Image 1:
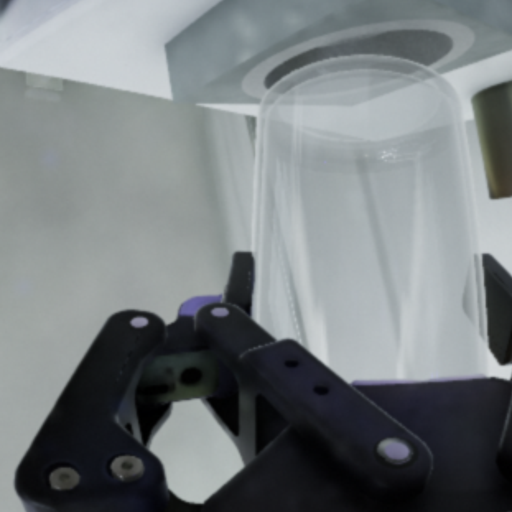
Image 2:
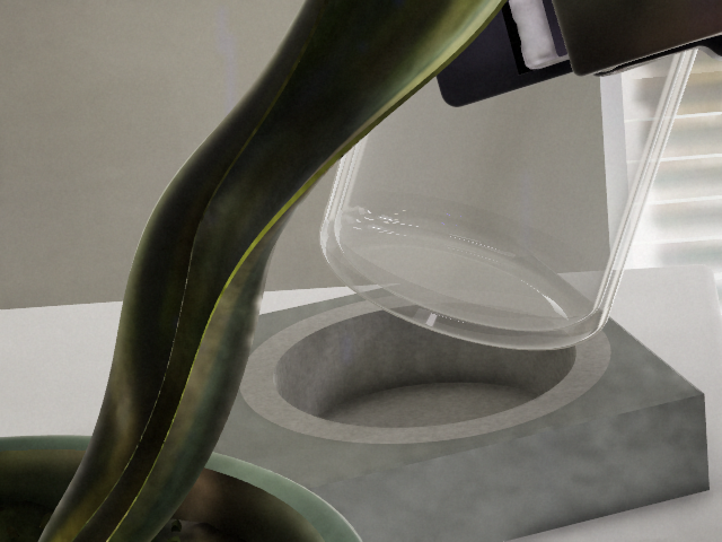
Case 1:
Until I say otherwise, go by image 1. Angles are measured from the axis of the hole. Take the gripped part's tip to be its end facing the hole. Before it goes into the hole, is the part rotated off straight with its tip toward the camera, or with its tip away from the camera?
It's rotated with its tip away from the camera.
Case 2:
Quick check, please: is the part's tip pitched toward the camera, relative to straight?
No
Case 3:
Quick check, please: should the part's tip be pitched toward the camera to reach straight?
Yes
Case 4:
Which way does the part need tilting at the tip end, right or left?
Left
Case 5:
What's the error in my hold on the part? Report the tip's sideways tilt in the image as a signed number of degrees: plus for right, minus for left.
8°
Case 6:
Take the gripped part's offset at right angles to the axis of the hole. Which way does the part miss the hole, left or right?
left
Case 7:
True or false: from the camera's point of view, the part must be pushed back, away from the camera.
True
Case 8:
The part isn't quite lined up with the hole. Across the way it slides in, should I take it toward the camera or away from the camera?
away
